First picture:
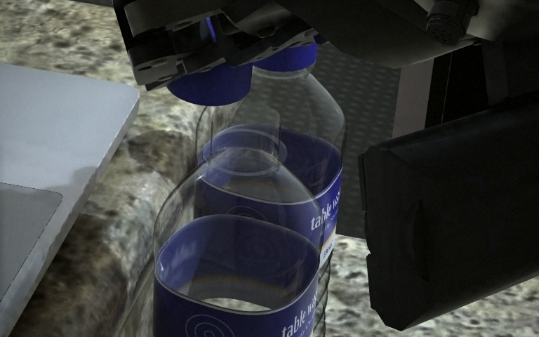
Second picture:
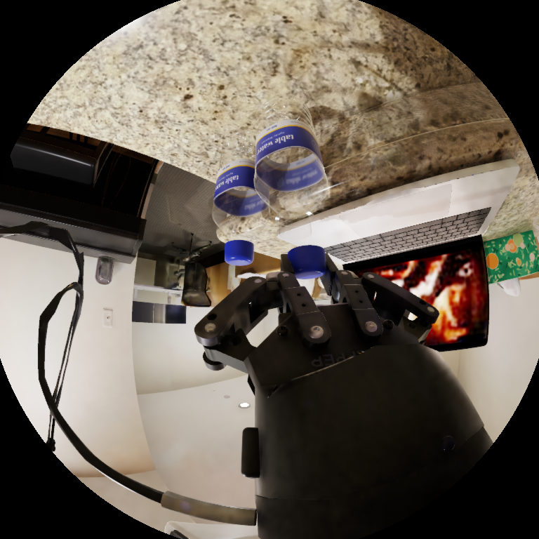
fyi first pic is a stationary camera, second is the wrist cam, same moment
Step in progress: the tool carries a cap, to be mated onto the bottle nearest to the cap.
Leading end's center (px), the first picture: (207, 83)
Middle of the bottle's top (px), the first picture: (246, 118)
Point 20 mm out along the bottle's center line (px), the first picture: (249, 69)
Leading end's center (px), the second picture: (306, 252)
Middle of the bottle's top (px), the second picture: (295, 234)
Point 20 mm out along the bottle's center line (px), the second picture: (297, 258)
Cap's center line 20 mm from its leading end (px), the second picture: (308, 275)
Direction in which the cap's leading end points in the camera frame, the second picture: [-0.02, -0.95, 0.30]
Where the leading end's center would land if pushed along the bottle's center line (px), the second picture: (305, 239)
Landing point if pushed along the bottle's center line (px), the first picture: (206, 109)

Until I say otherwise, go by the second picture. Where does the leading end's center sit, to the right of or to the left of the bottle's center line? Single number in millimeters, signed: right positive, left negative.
7.5

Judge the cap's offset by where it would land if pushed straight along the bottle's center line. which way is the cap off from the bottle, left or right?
right

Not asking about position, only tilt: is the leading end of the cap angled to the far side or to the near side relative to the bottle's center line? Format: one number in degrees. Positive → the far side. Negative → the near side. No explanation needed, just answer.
4

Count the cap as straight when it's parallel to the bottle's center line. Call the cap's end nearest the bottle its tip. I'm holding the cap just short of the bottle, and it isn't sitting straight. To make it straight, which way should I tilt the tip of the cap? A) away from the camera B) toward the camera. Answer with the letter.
B

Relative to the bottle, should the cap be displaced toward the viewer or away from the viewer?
Toward the viewer

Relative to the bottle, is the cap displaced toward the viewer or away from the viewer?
Away from the viewer

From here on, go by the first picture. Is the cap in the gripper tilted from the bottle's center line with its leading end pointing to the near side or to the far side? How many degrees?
Far side, 4 deg

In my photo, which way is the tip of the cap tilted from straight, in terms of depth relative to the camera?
Away from the camera

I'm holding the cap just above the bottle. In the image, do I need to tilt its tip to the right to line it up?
Yes

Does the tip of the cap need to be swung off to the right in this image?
Yes.
